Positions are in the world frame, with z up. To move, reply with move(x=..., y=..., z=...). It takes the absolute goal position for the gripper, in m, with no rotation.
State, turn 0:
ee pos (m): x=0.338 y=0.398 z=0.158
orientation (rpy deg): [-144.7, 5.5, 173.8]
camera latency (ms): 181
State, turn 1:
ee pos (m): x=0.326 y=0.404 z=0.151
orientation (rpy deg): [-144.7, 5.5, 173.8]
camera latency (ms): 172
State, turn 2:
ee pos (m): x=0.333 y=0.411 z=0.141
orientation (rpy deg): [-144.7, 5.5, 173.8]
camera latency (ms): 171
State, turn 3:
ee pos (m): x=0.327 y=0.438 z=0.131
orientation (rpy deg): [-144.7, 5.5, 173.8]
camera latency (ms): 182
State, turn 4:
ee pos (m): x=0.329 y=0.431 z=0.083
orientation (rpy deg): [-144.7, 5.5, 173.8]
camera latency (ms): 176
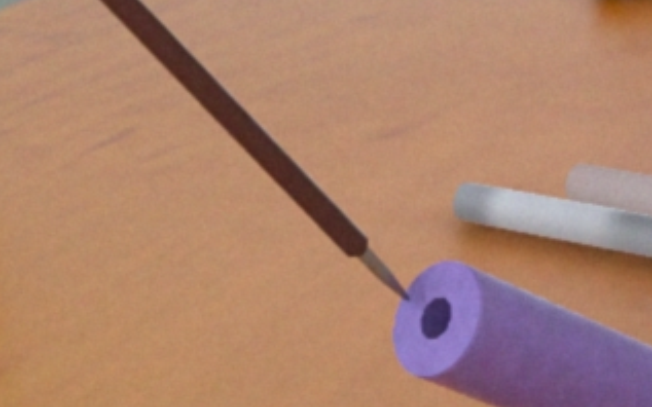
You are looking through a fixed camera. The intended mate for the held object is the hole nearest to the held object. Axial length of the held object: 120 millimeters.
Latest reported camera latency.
176 ms
